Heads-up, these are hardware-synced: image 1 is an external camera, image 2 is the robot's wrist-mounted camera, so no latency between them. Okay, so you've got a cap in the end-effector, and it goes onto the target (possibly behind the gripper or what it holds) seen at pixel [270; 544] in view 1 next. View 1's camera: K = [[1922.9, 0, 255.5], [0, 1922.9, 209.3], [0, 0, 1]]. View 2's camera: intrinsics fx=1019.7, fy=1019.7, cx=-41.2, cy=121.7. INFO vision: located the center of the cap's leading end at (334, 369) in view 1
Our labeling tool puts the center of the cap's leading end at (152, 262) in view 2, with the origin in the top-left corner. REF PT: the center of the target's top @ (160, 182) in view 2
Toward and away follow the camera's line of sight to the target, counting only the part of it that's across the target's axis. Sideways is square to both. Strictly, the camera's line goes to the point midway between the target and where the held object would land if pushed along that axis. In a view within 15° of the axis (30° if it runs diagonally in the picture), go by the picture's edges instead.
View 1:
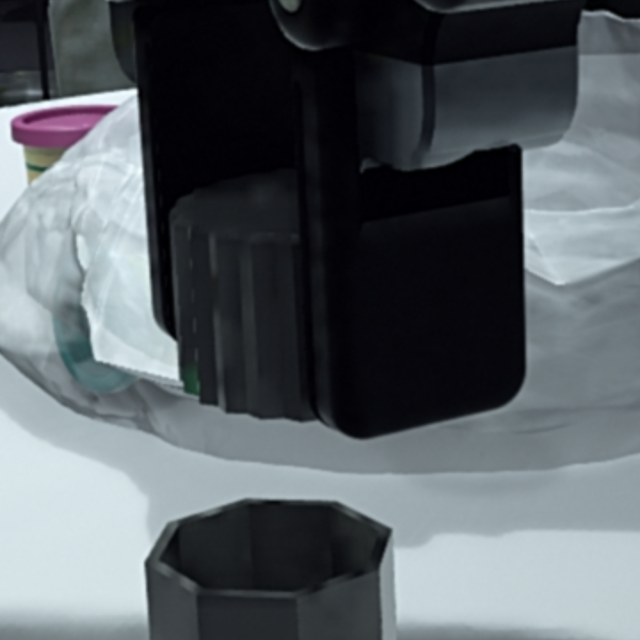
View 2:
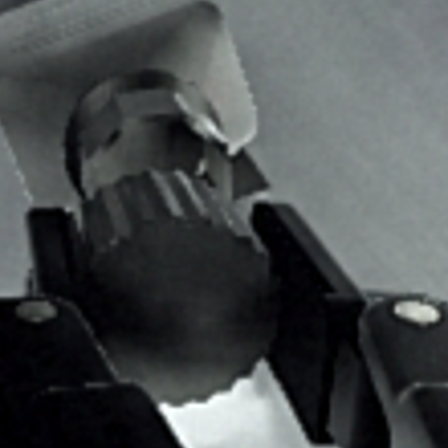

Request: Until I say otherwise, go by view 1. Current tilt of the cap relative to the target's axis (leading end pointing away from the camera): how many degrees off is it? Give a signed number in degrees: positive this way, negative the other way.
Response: -1

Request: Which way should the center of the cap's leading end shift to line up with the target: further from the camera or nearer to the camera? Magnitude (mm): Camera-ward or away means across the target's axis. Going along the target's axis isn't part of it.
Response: Further, 1.1 mm

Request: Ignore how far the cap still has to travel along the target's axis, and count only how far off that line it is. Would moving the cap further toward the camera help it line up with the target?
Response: No
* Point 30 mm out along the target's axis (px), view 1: (256, 280)
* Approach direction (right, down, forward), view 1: [0.05, 0.97, 0.24]
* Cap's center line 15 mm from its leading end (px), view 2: (170, 304)
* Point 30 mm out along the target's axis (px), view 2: (195, 252)
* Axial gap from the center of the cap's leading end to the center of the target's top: 20.1 mm
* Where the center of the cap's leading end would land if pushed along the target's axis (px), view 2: (133, 214)
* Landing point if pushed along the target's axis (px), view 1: (342, 545)
